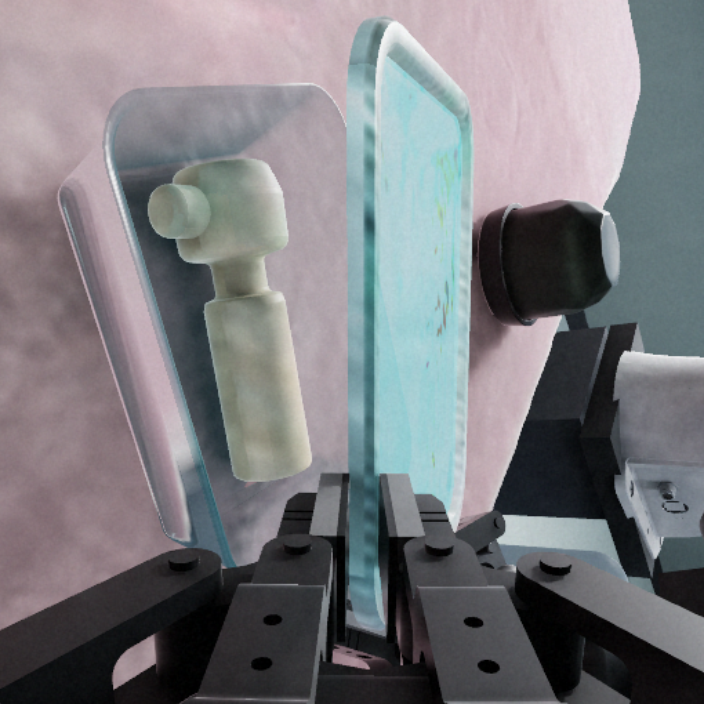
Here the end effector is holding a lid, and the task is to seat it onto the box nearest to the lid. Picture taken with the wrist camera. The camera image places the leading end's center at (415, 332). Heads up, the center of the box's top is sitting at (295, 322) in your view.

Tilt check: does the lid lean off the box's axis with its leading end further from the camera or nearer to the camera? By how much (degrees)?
14.0 degrees nearer
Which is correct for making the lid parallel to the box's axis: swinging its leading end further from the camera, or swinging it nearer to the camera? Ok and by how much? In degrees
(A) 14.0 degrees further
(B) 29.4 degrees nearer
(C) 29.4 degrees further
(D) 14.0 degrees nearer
A
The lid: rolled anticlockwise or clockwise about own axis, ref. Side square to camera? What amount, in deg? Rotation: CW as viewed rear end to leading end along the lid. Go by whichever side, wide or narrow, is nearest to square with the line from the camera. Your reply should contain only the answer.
4.5 degrees anticlockwise
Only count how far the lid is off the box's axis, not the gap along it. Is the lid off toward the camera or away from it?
away
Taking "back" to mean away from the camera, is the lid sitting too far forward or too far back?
too far back
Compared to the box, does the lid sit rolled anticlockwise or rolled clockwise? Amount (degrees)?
8.0 degrees clockwise
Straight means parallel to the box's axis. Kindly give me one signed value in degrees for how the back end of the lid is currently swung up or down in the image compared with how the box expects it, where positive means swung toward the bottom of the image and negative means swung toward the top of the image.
+8.1°
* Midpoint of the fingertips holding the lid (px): (364, 524)
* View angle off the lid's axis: 75.1 degrees
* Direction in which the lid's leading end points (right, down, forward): [-0.93, -0.05, 0.35]
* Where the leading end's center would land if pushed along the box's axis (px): (312, 345)
